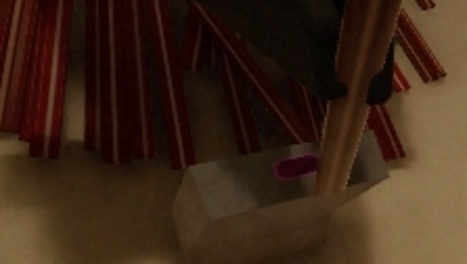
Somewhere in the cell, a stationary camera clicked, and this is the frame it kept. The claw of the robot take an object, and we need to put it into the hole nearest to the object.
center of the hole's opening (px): [298, 166]
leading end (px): [329, 190]
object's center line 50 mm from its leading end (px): [355, 80]
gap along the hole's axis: 3.7 mm
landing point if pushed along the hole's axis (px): [324, 193]
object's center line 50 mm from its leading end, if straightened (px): [416, 127]
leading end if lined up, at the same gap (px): [302, 162]

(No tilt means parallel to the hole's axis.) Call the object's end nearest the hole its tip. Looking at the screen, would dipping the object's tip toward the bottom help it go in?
No

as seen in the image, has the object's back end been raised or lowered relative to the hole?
it's been raised.

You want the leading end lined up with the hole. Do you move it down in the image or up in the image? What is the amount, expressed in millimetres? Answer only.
up, 4.9 mm

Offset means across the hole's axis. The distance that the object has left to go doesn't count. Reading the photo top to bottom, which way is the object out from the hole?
Toward the bottom
